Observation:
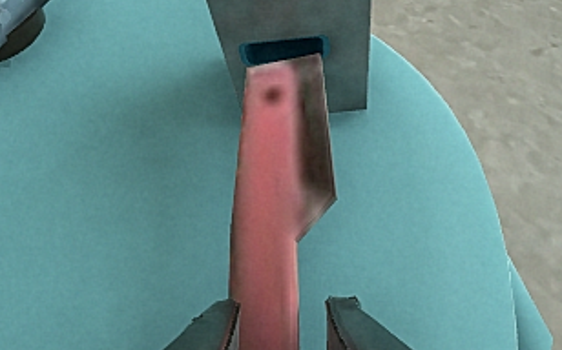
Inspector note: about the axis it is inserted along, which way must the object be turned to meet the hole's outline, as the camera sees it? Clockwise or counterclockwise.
clockwise

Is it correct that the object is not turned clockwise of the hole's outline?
Yes

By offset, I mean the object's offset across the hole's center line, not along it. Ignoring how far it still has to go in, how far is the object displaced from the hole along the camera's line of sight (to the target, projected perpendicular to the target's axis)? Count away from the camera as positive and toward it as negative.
-2 mm

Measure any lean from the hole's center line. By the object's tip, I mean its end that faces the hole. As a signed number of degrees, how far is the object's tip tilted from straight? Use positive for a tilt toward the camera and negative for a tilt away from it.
+7°

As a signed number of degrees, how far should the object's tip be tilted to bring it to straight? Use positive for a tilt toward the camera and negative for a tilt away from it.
-7°
